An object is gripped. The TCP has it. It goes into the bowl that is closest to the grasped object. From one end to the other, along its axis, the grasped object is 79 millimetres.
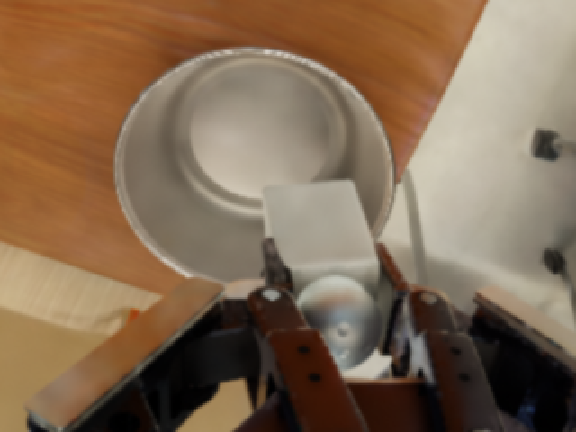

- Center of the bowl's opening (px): [252, 188]
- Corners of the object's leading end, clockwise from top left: [261, 185], [353, 178], [352, 259], [267, 266]
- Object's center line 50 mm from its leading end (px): [328, 294]
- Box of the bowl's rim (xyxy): [118, 54, 390, 292]
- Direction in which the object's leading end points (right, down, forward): [0.09, -0.49, 0.87]
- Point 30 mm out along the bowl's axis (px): [245, 229]
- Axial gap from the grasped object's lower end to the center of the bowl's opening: 14.9 mm
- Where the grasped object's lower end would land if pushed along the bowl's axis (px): [308, 203]
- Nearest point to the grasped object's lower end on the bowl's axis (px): [249, 207]
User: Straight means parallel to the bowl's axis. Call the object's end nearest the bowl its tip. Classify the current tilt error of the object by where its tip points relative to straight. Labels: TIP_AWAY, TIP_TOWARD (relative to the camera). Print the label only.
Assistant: TIP_AWAY
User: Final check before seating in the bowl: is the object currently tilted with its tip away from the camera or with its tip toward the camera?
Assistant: It is tilted with its tip 9° away from the camera.
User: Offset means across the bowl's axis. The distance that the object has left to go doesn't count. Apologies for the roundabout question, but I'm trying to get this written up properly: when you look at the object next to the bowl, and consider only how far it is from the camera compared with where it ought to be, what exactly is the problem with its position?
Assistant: It's too far from the camera
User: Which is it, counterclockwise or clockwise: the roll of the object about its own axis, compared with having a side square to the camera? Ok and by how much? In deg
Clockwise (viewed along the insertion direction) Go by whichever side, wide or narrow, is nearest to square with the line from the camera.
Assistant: Clockwise, 13 degrees
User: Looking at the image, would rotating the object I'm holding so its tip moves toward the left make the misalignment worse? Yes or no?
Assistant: Yes
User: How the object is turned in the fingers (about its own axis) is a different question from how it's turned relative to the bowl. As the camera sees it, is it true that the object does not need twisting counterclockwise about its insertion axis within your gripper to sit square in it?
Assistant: Yes
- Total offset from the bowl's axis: 24.6 mm
